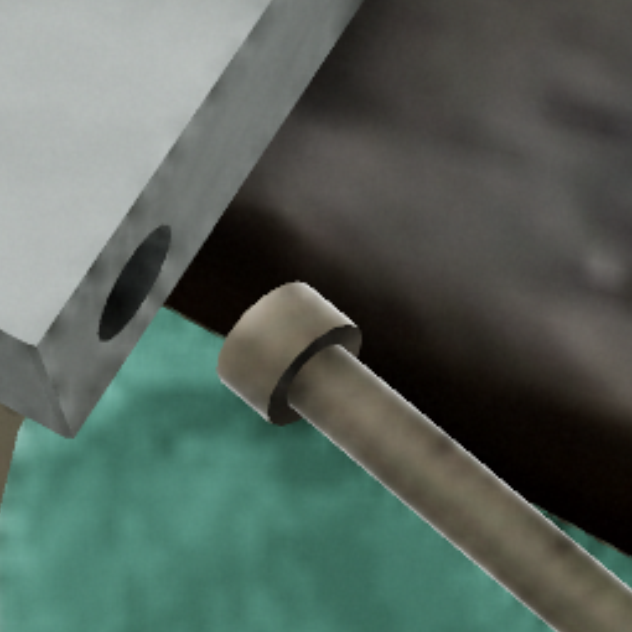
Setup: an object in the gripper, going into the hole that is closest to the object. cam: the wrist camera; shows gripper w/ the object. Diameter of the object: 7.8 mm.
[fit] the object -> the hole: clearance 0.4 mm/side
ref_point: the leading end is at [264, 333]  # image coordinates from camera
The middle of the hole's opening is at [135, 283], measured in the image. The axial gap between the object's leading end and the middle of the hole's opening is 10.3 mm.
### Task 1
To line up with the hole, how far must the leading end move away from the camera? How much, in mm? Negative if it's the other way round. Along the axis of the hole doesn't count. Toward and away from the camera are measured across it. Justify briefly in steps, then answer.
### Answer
Leading end at [264, 333], hole at [135, 283]
Gap along the axis ≈ 10.3 mm
Pushed straight in, it lands at [111, 248]
Its miss has a component of 38.1 px closer to the camera
Scale that way ≈ 4.23 px/mm
Offset = 38.1 / 4.23 = 9.0 mm
Final answer: 9.0

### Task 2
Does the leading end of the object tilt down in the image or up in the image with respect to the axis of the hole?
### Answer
up

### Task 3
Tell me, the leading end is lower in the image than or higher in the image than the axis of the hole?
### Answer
higher

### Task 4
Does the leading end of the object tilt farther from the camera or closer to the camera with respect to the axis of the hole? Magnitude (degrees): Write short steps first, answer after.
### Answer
If it were straight, the object would be seen about 80° from end-on
It's seen about 66° from end-on
Its rear end leans 80 - 66 = 14° closer to the camera, so its leading end points farther from the camera
Final answer: 14° farther
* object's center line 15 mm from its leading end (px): [446, 486]
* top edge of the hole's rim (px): [168, 224]
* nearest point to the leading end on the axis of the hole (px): [278, 362]
